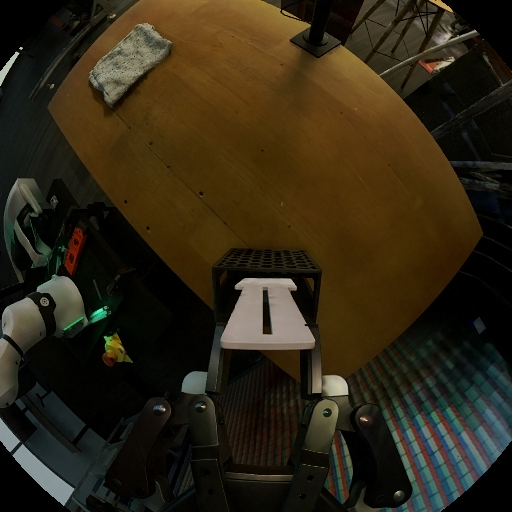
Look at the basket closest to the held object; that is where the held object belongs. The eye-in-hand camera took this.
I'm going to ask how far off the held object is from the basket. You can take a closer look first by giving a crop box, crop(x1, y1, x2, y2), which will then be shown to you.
crop(120, 242, 390, 512)
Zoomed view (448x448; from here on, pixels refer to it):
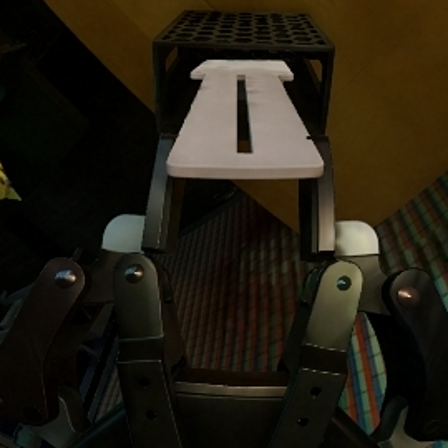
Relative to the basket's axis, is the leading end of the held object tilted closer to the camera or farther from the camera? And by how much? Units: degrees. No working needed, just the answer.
farther, 10 deg
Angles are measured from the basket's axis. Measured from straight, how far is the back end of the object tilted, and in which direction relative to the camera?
10°, toward the camera
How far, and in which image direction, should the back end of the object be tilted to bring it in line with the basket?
2° to the left
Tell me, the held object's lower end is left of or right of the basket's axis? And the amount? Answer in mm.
right, 1.6 mm
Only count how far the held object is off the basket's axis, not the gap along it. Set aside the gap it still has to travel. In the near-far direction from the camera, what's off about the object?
It's too near the camera.
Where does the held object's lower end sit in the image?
[244, 79]
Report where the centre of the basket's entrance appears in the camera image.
[241, 90]
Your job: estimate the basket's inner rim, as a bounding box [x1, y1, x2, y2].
[157, 45, 329, 130]
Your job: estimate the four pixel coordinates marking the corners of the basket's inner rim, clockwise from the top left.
[157, 45], [329, 51], [320, 130], [161, 124]
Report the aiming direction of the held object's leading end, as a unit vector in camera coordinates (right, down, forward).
[0.03, -0.04, 1.00]
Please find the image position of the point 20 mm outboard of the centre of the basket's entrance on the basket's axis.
[240, 101]
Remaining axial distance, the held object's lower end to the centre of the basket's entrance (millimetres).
Unclear from this far: roughly 0 to 15 mm. A closer look would settle it.
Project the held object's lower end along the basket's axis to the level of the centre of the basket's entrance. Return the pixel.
[245, 77]
